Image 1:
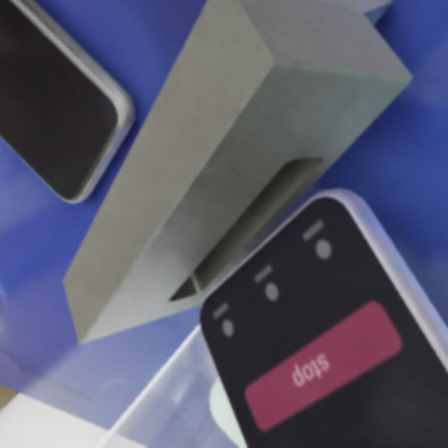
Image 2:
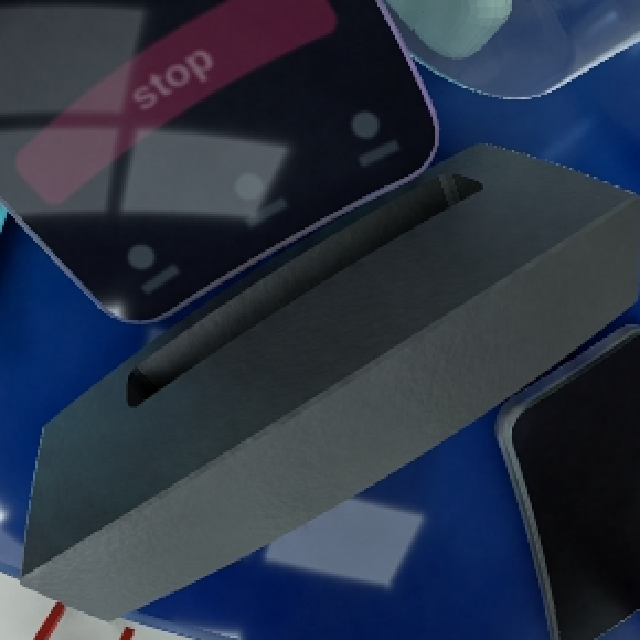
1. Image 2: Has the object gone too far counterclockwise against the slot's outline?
No
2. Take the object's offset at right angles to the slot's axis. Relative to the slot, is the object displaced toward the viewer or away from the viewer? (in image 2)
Away from the viewer
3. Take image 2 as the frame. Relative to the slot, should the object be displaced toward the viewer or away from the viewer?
Toward the viewer
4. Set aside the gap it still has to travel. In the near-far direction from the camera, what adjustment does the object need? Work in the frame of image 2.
Move it nearer the camera.
